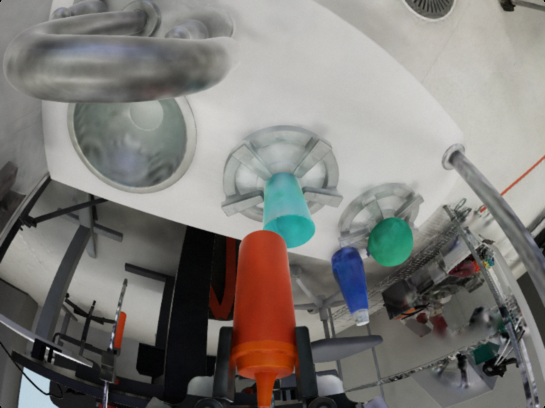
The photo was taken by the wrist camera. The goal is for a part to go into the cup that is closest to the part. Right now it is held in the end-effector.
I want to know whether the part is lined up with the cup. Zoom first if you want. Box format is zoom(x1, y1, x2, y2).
zoom(70, 98, 380, 408)
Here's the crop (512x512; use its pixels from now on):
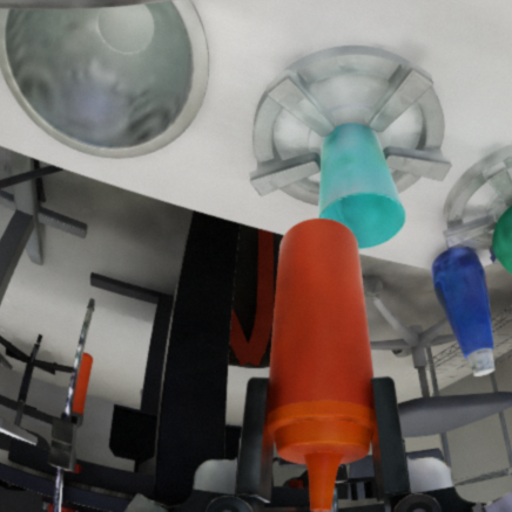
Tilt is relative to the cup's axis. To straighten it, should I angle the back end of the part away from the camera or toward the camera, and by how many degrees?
Away from the camera, 14 degrees
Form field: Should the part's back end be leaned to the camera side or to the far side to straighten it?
The back end should be leaned 14° to the far side.
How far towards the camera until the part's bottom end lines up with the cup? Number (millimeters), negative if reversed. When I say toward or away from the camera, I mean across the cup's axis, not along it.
-22.8
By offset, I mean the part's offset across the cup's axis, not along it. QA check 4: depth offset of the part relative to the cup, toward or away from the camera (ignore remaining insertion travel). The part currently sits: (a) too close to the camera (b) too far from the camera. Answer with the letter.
a
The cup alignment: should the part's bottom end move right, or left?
Right
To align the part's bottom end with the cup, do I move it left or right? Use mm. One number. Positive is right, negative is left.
22.2
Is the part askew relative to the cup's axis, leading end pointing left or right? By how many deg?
Left, 1°
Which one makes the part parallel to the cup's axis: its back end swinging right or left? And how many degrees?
Left, 1°
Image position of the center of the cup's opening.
(361, 223)
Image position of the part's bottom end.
(318, 248)
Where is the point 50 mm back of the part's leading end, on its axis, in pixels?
(323, 337)
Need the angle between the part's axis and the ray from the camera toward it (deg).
40°
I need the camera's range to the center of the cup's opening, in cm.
21.0 cm
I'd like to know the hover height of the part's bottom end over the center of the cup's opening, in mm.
30.4 mm
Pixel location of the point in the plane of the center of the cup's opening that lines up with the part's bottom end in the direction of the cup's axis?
(316, 199)
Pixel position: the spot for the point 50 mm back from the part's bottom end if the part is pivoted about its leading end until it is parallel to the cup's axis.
(324, 353)
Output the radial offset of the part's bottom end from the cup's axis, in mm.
31.8 mm
